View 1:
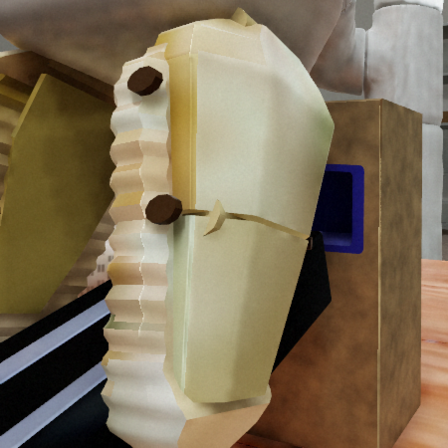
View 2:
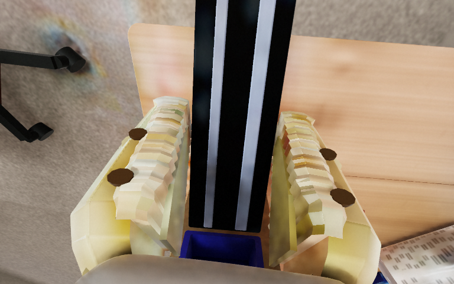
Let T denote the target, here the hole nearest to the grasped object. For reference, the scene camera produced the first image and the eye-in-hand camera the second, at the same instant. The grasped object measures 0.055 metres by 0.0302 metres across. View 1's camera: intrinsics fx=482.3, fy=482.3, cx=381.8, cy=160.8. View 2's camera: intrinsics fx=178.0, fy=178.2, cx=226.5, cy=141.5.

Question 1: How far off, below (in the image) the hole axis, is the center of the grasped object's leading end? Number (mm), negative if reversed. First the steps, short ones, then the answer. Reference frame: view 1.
Leading end at [267, 260], hole at [294, 206]
Gap along the axis ≈ 19.0 mm
Pushed straight in, it lands at [293, 253]
Its miss has a component of 45.8 px toward the bottom of the picture
Scale that way ≈ 2.32 px/mm
Offset = 45.8 / 2.32 = 19.7 mm
=> +19.7

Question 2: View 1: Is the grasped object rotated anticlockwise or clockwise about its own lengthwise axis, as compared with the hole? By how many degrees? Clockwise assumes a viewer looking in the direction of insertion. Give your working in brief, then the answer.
Across its leading end, its midline runs from [260, 225] to [272, 293]
Matched to the hole, that would run from [260, 225] to [273, 293]
So it's rolled about 0°
=> 0°

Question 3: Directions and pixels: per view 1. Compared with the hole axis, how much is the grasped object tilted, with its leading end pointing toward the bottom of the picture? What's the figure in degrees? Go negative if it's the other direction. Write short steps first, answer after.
Leading end at [267, 260]
50 mm back along its center line: [174, 337]
If it were straight, that would be at [168, 288]
The difference has a component of 49.9 px toward the bottom of the picture
At about 3.38 px/mm, that's 49.9 / 3.38 = 14.8 mm
Its rear end leans asin(14.8 / 50) = 17° that way, so its leading end points toward the top of the picture
=> -17

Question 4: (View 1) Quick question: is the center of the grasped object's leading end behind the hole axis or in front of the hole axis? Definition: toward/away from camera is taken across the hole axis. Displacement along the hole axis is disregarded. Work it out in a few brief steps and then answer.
View 1: leading end at [267, 260], hole at [294, 206]
View 2: leading end at [224, 218], hole at [221, 255]
Let g be the gap along the axis, d the offset away from view 1's camera, and s the offset downward in view 1
s ≈ 19.7 mm
In view 1 it looks 12.6 mm out along the axis: 0.53 g + 0.84 d - 0.07 s = 12.6
In view 2 it looks -1.2 mm across the axis (right is positive): 0.96 d - 0.28 s = -1.2
Solving: g = 19.2 mm, d = 4.5 mm
=> behind
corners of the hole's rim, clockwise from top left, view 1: [241, 170], [352, 171], [351, 246], [240, 238]
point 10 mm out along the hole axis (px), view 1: [280, 207]
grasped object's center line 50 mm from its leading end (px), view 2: [230, 161]
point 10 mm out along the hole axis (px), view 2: [222, 249]
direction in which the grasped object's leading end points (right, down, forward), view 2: [-0.08, 0.96, 0.25]
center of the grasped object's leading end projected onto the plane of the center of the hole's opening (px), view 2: [223, 231]

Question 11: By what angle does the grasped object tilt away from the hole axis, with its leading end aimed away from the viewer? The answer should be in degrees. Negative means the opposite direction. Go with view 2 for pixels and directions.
-17
